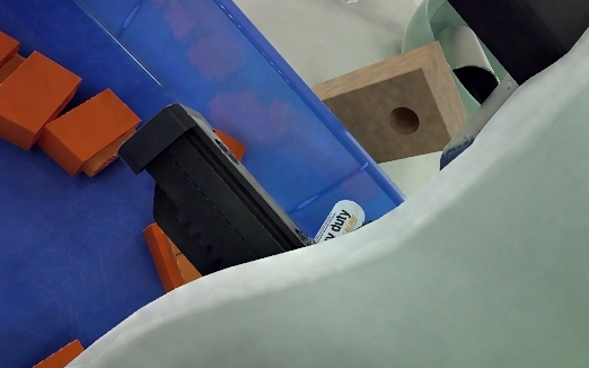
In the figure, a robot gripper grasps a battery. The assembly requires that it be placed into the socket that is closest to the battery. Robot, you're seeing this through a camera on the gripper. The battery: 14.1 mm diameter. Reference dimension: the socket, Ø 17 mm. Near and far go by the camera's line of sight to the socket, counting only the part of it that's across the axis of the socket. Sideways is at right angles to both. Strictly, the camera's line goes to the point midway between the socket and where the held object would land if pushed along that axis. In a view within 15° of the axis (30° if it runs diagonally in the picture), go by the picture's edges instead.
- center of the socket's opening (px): [403, 121]
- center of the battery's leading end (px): [349, 212]
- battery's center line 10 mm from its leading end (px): [341, 227]
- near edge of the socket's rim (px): [410, 109]
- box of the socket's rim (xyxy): [388, 107, 419, 134]
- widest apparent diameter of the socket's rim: 32 px
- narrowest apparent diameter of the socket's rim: 27 px
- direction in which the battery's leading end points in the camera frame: [0.37, -0.47, 0.80]
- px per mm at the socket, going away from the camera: 1.6
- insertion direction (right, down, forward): [0.41, -0.52, 0.75]
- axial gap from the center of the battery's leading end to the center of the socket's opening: 70 mm
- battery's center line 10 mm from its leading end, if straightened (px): [340, 228]
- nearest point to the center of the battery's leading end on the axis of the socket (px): [357, 201]
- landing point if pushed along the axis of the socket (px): [396, 131]
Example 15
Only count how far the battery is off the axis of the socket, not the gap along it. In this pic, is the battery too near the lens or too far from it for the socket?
Too far
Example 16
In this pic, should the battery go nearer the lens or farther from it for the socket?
Nearer
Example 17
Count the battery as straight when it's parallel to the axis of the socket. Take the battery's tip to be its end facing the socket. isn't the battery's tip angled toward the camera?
no
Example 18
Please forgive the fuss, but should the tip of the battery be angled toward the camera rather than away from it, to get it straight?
Yes
